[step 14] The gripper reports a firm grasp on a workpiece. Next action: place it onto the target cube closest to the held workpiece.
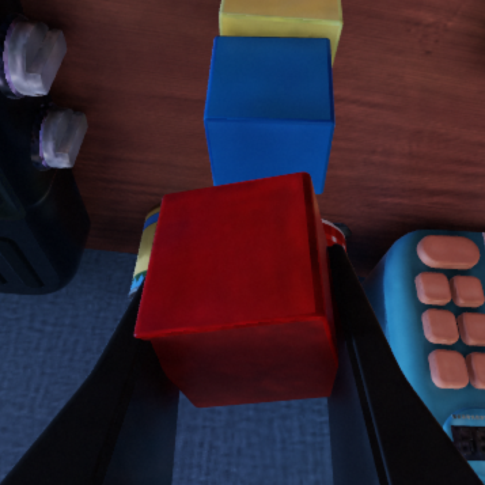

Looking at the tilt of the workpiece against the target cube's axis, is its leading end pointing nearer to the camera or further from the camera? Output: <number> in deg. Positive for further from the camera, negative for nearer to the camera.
10

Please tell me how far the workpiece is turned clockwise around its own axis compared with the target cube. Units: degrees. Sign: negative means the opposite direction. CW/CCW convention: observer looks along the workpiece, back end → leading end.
-13

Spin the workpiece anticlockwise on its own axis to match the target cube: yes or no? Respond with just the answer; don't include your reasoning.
No

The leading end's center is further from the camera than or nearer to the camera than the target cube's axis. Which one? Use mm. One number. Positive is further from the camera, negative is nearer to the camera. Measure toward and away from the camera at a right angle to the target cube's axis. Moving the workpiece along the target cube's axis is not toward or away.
-3

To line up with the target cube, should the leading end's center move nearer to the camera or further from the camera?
Further

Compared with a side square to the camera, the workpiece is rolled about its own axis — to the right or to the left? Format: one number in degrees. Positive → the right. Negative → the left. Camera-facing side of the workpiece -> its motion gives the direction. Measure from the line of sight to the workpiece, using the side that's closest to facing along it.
-16

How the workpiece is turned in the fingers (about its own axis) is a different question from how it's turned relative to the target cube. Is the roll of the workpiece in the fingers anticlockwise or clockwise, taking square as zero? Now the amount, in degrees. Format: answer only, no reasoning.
13° anticlockwise

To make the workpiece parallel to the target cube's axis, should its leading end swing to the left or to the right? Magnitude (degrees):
2° right

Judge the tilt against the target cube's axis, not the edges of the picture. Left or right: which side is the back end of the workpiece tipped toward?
Right
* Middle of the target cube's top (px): (268, 161)
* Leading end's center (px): (252, 230)
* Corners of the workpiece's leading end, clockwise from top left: (159, 193), (310, 168), (332, 261), (208, 278)

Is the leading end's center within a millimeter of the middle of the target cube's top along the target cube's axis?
No
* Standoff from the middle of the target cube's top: 21 mm
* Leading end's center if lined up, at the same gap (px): (265, 238)
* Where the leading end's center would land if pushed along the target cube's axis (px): (257, 152)
